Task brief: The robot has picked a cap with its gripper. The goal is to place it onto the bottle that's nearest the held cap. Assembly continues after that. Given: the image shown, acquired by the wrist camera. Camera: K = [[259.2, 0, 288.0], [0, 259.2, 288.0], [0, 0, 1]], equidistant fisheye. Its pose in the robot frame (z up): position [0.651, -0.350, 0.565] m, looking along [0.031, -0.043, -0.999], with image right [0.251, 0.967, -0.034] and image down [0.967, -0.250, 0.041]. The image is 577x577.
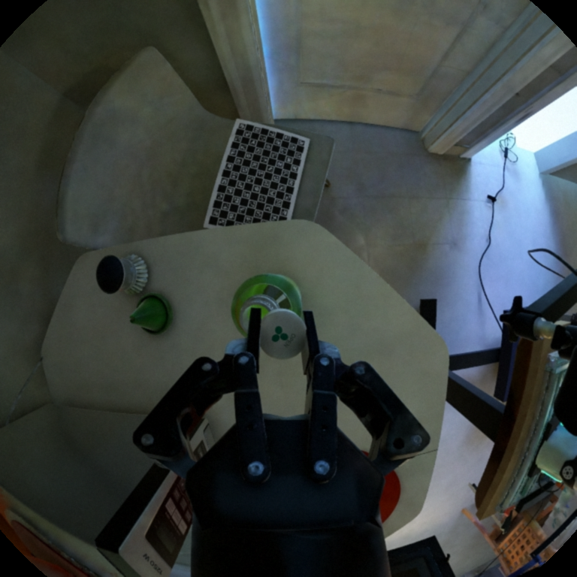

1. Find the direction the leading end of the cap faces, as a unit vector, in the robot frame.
[0.01, -0.13, -0.99]
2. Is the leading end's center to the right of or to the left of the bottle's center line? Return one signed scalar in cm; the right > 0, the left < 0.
+1.8
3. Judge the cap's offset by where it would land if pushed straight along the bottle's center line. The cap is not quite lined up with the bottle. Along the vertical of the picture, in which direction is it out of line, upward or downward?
Downward
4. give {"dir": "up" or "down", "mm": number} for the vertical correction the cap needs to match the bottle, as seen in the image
{"dir": "up", "mm": 6}
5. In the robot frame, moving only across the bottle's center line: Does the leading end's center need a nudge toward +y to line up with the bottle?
no
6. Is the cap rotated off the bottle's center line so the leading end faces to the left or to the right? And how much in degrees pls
7° left
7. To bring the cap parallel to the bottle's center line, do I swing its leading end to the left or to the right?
right
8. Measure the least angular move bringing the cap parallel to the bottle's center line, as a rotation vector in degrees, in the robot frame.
[7, 0, 0]
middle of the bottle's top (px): (256, 319)
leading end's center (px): (281, 331)
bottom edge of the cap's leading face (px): (281, 353)
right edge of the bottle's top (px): (274, 319)
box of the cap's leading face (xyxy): [258, 308, 303, 353]
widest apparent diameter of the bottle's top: 35 px
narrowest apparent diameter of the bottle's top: 34 px
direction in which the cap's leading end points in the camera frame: [-0.09, 0.00, 1.00]
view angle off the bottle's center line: 13°
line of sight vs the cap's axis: 10°
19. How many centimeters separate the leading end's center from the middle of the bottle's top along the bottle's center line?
Hard to tell when looking along the axis: roughly 0.6 to 2.5 cm. A look from the side would help.
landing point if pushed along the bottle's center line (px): (282, 327)
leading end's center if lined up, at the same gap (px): (253, 322)
